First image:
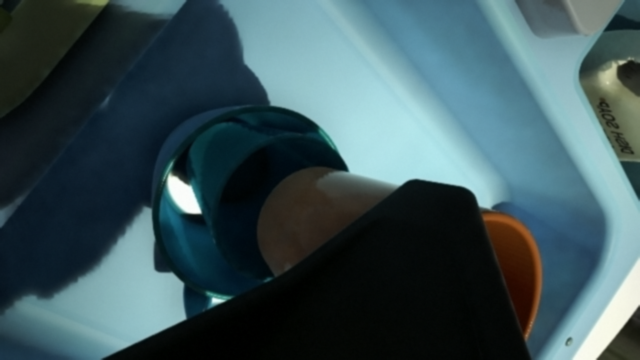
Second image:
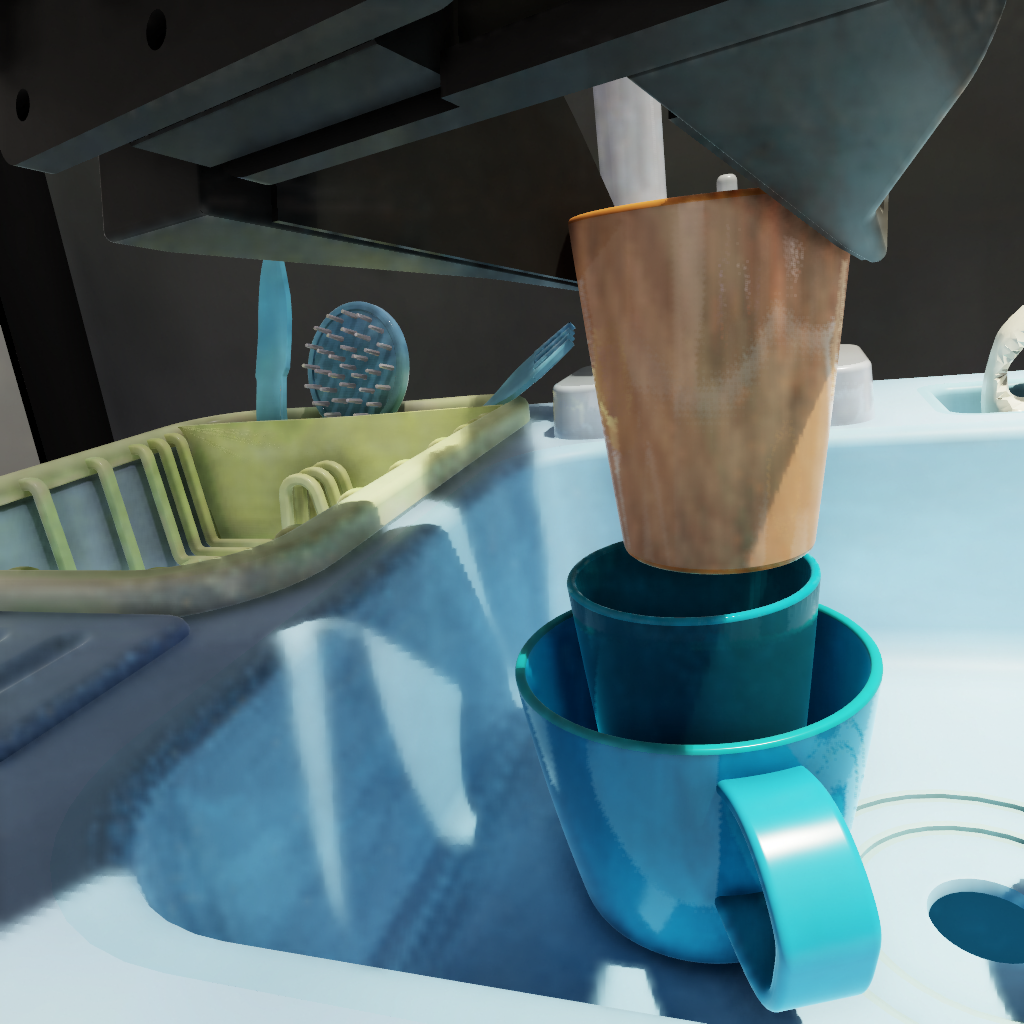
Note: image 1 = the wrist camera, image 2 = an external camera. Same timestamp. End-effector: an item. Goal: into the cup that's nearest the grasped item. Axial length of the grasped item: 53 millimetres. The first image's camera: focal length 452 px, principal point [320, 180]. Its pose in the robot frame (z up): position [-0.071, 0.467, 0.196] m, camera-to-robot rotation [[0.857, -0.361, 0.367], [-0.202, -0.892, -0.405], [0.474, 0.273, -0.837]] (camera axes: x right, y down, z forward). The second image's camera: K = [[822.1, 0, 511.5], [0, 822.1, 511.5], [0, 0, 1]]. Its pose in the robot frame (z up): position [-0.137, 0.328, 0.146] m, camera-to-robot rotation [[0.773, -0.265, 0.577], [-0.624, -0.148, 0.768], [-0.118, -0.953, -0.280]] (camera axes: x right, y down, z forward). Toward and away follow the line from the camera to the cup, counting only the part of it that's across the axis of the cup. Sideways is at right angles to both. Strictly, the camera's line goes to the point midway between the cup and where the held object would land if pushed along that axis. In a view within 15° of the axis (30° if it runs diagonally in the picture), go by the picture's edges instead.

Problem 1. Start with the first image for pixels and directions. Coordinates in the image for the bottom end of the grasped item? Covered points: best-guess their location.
[309, 221]
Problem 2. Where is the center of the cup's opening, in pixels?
[289, 211]
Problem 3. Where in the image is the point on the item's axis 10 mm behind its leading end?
[329, 235]
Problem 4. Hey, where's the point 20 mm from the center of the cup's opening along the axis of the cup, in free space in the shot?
[325, 240]
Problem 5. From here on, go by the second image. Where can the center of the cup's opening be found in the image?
[689, 569]
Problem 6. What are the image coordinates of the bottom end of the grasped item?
[717, 544]
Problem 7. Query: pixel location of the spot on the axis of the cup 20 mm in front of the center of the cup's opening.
[682, 451]
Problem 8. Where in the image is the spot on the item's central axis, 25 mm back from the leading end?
[712, 392]
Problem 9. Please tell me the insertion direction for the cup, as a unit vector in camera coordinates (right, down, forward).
[0.12, 0.95, 0.28]
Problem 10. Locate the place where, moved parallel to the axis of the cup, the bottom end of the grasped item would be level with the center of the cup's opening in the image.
[718, 566]
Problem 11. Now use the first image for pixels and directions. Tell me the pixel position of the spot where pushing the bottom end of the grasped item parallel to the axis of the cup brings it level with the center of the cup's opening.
[303, 216]
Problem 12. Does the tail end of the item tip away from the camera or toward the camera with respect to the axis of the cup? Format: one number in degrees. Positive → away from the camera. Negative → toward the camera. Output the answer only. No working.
0.9
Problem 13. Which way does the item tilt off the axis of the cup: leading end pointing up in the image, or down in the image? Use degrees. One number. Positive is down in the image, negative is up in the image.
1.4
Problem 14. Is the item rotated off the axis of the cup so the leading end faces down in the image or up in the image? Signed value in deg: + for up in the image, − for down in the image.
-1.4
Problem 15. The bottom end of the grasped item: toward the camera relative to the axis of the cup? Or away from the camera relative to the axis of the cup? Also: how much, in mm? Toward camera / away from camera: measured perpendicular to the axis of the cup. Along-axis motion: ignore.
4.6 mm away
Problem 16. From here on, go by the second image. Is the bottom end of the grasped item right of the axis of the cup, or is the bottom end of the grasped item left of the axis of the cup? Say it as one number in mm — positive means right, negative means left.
4.7
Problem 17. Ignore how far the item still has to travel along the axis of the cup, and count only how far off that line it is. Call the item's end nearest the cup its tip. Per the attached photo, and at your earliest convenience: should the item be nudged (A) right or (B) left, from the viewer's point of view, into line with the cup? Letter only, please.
B
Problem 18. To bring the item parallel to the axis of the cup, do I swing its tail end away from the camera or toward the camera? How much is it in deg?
1.3 deg toward
